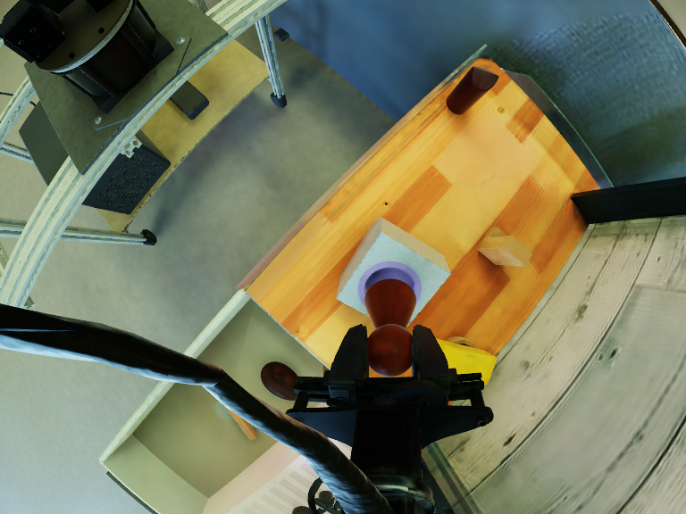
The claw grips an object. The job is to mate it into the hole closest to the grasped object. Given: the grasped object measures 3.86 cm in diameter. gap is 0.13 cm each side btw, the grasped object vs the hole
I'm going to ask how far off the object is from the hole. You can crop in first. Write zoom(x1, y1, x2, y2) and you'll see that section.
zoom(300, 240, 480, 420)
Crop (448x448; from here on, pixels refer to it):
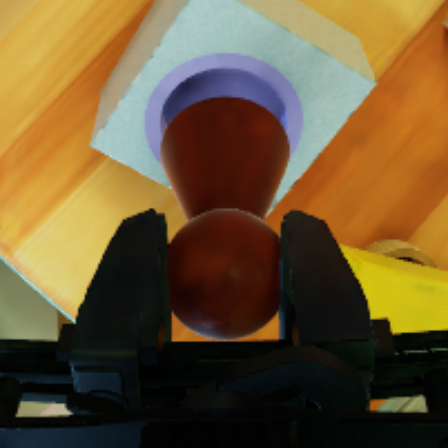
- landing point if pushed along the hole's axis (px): (223, 115)
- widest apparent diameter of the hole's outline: 127 px
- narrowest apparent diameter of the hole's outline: 109 px
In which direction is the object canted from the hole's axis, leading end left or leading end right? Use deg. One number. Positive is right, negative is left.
1
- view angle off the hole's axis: 30°
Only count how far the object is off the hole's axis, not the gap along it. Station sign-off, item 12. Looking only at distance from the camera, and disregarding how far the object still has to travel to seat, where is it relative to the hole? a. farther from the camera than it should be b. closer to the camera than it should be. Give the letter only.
b
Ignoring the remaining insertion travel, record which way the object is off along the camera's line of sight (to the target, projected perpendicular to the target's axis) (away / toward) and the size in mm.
Toward, 3.5 mm
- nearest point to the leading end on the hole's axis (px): (225, 161)
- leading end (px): (224, 151)
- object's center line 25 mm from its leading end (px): (225, 199)
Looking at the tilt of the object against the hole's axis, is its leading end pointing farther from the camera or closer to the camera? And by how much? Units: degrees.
0°
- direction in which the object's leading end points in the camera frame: [0.12, -0.41, 0.90]
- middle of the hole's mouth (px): (223, 124)
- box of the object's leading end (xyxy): [160, 94, 289, 203]
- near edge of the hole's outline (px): (221, 67)
